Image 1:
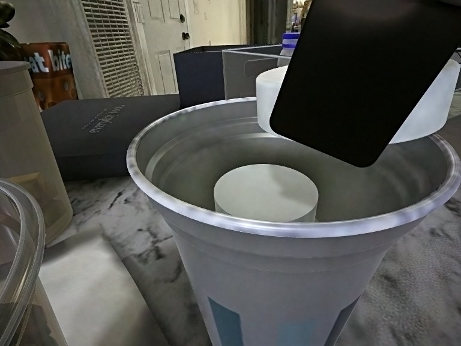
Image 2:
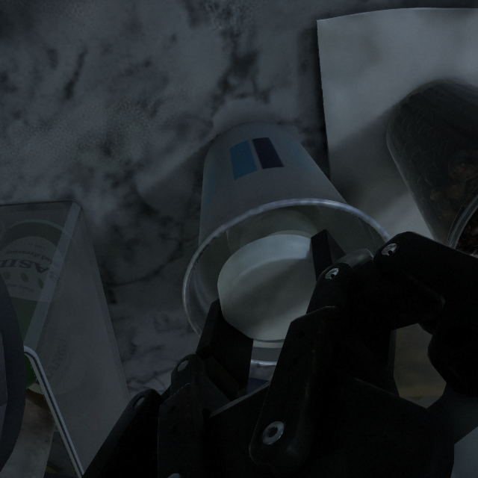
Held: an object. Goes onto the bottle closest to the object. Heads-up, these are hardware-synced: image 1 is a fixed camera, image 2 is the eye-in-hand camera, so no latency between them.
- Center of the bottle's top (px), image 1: (264, 188)
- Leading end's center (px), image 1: (339, 115)
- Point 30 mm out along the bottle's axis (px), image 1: (266, 113)
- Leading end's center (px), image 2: (275, 278)
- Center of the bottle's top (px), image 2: (285, 264)
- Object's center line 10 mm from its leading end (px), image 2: (280, 296)
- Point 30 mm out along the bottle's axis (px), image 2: (297, 308)
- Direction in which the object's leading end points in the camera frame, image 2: [-0.15, -0.63, 0.76]
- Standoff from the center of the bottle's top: 32.2 mm
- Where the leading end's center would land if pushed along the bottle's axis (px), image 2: (263, 233)
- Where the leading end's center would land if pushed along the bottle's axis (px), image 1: (323, 204)
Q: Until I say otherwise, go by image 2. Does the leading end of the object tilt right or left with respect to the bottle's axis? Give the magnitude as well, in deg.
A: Left, 2°
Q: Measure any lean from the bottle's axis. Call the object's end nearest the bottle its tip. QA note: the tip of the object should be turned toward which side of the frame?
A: Right
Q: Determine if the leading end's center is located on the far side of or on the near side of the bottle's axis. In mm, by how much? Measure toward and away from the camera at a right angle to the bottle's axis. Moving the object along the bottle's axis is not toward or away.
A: Near side, 21.9 mm
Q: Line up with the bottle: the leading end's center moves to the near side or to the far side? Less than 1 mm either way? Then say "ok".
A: Far side
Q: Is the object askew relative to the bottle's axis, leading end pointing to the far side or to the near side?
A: Near side
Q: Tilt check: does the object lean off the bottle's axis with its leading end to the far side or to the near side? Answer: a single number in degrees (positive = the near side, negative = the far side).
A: 4
